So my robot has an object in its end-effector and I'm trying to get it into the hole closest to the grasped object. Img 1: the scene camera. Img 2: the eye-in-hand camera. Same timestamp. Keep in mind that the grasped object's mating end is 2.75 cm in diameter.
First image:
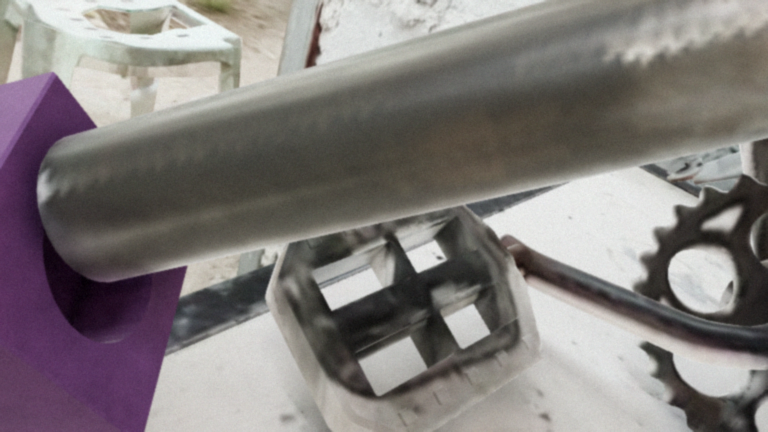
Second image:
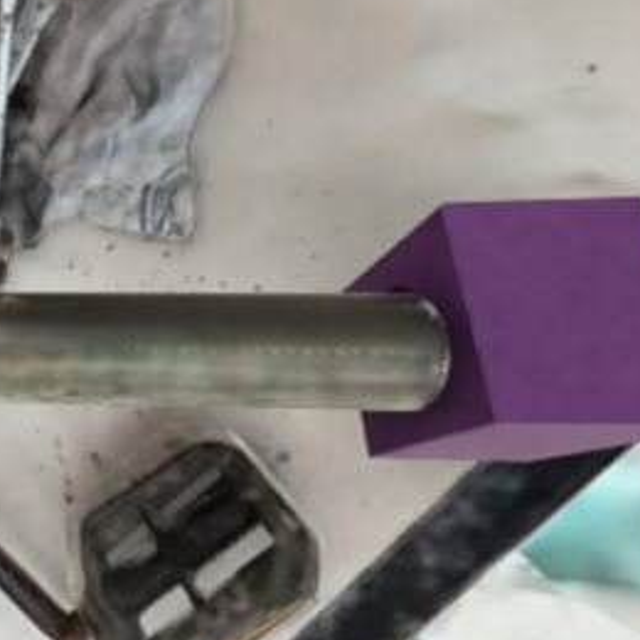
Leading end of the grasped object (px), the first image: [94, 209]
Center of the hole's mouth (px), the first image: [104, 260]
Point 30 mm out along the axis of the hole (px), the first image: [248, 233]
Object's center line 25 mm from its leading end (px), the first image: [215, 178]
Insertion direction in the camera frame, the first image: [-0.97, 0.18, 0.18]
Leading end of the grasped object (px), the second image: [410, 351]
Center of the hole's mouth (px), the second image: [399, 349]
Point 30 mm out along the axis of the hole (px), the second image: [273, 349]
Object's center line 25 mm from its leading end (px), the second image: [299, 350]
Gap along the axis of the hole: 0.3 cm
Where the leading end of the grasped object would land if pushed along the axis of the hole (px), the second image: [425, 351]
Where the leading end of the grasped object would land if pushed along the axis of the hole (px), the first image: [79, 212]

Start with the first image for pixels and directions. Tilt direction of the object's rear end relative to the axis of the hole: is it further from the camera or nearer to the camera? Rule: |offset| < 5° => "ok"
ok

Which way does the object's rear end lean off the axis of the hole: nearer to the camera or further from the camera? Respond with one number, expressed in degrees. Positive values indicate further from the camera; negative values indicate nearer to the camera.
-2

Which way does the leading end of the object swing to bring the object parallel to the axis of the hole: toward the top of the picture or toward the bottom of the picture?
Up

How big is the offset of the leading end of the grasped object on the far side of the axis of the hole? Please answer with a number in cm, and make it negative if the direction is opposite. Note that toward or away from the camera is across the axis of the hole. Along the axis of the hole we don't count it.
-0.4

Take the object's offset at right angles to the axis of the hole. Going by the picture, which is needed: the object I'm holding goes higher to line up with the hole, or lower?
lower

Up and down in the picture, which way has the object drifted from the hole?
Up

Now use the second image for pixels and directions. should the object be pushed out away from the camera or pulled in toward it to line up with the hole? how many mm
pushed out away from the camera, 11 mm
